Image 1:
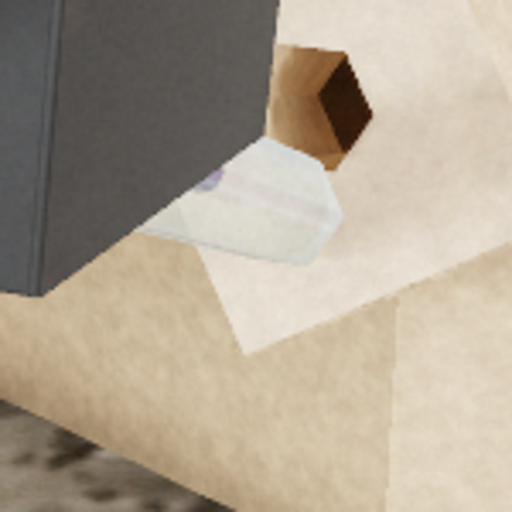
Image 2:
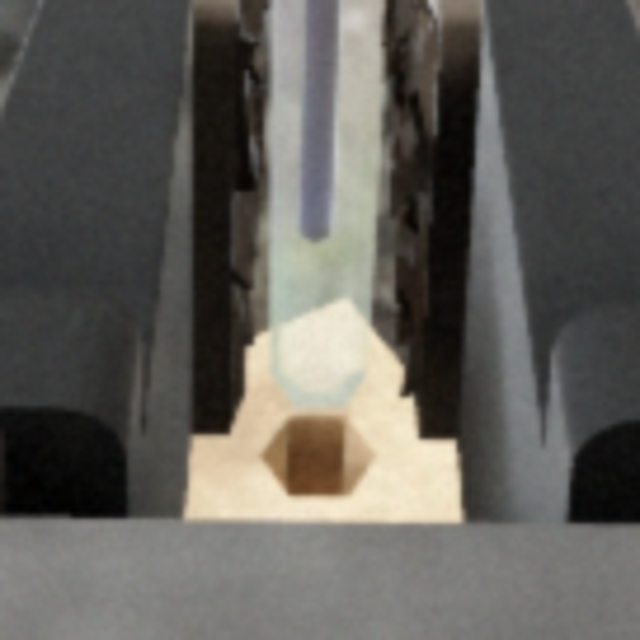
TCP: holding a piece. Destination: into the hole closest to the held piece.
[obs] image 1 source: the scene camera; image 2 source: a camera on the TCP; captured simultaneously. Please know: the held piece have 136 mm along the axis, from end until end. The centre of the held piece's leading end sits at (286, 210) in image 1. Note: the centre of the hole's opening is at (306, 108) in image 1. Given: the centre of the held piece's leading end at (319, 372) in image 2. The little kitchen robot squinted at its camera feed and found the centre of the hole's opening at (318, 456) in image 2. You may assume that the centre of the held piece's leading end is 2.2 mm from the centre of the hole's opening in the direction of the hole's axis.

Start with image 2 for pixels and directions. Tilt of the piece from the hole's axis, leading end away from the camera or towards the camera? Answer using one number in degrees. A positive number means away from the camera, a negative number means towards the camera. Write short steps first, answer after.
Leading end at (319, 372)
30 mm back along its center line: (325, 145)
If it were straight, that would be at (333, 98)
The difference has a component of 43.8 px towards the camera
At about 9.05 px/mm, that's 43.8 / 9.05 = 4.8 mm
Its back end leans asin(4.8 / 30) = 9° that way, so its leading end points away from the camera
Final answer: +9
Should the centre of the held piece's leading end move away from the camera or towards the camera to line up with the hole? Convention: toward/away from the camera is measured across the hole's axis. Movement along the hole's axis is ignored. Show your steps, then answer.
Image 2: leading end at (319, 372), hole at (318, 456)
Image 1: leading end at (286, 210), hole at (306, 108)
Let g be the gap along the axis, d the offset away from image 2's camera, and s the offset to the right in image 2
s ≈ -0.3 mm
In image 2 it looks 6.6 mm out along the axis: 0.64 g + 0.77 d = 6.6
In image 1 it looks 6.6 mm across the axis (down is positive): 0.97 d - 0.26 s = 6.6
Solving: g = 2.2 mm, d = 6.7 mm
Final answer: Towards
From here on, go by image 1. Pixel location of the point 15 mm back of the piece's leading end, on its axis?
(220, 188)
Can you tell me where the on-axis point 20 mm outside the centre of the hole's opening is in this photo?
(206, 116)
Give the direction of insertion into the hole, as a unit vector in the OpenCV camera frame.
[0.13, -0.12, 0.99]
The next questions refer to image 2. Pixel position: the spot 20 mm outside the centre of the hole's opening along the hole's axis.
(327, 279)
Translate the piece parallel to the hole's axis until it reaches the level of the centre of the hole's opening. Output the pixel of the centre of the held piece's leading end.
(318, 391)
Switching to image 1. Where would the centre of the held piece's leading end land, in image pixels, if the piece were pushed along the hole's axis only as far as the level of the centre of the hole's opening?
(295, 207)
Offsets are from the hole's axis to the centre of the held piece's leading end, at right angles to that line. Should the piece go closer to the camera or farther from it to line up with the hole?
Closer
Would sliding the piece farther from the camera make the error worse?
Yes
